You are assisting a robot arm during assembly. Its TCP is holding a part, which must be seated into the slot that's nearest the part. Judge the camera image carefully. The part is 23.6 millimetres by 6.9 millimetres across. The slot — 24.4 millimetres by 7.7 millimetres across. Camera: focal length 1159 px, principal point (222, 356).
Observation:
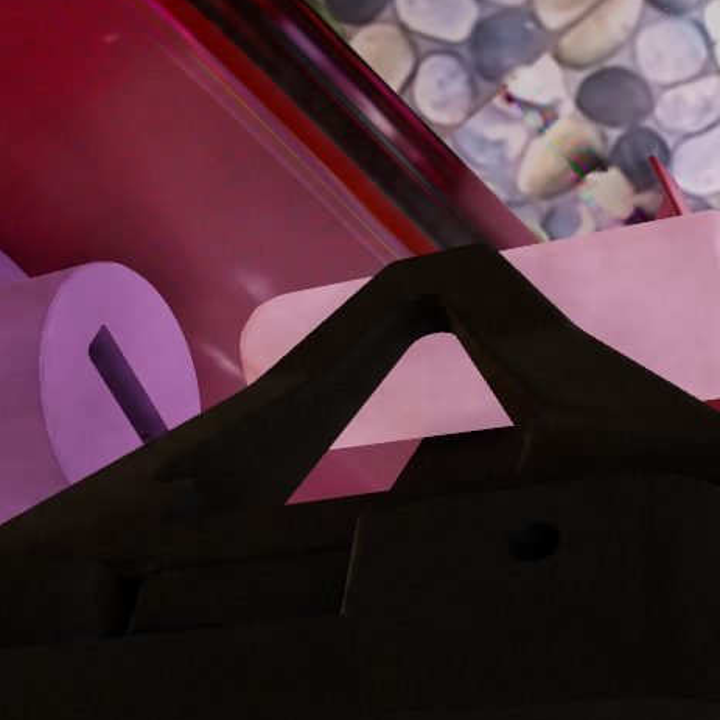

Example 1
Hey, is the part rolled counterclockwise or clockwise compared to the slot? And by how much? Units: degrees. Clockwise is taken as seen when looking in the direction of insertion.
7 deg clockwise
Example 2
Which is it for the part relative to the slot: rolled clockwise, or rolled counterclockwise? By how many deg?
7 deg clockwise
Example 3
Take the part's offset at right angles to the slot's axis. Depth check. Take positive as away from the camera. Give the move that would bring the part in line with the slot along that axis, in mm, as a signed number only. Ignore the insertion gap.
+7.7
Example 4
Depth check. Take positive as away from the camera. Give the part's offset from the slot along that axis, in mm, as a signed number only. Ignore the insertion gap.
-7.7
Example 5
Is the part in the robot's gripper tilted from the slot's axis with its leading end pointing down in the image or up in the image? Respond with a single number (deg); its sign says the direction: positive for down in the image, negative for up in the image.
-1
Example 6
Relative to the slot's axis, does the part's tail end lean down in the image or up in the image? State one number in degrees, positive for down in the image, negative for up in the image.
+1
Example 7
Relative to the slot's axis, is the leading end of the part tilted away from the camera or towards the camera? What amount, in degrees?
4 deg towards
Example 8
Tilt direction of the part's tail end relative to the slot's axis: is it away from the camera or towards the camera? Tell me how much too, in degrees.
4 deg away
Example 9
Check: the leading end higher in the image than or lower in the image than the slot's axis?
Lower
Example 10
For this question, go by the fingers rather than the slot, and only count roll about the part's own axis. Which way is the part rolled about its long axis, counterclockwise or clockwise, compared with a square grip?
Clockwise
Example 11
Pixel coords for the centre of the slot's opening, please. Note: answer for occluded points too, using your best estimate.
(130, 394)
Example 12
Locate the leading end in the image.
(253, 382)
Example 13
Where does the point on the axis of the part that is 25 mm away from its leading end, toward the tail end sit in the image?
(416, 356)
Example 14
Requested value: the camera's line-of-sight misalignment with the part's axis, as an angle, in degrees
66
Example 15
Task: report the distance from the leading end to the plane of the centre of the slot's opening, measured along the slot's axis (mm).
27.3
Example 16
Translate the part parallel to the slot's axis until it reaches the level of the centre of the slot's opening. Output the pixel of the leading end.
(105, 409)
